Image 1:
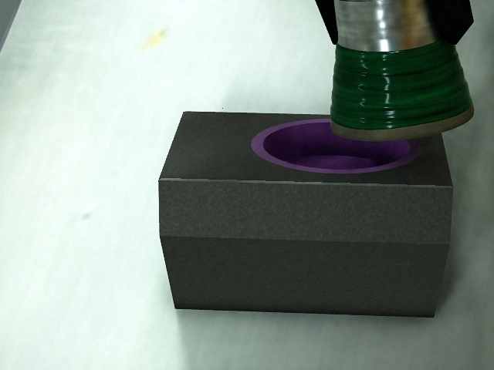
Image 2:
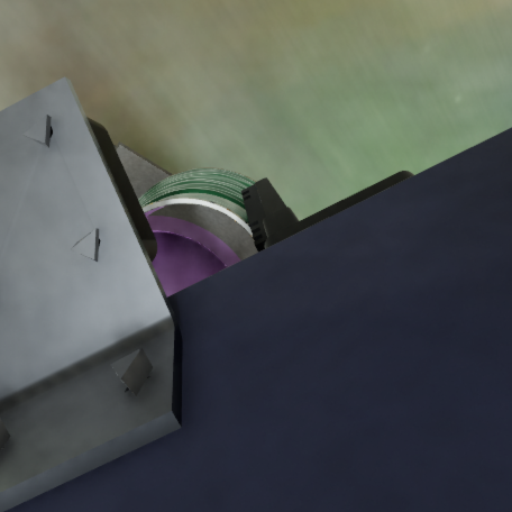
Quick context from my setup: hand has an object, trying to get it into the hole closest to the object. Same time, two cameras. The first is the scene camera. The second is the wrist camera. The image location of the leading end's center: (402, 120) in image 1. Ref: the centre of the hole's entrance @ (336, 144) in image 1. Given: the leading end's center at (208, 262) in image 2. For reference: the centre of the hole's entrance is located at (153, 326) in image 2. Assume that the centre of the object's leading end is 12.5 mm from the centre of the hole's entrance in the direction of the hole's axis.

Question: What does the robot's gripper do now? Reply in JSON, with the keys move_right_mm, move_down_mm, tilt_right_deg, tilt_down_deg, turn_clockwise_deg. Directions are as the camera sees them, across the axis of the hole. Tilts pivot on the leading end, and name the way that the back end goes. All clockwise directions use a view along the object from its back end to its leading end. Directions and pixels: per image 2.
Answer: {"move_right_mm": -17.6, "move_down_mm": 19.9, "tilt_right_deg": 6, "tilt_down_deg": -6, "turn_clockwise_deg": 0}
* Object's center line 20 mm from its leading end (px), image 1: (397, 72)
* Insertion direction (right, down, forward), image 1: [0.00, 0.94, 0.35]
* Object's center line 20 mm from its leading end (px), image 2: (201, 271)
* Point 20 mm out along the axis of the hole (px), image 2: (148, 334)
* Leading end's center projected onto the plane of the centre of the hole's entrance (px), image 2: (208, 262)
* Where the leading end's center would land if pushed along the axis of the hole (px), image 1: (400, 149)
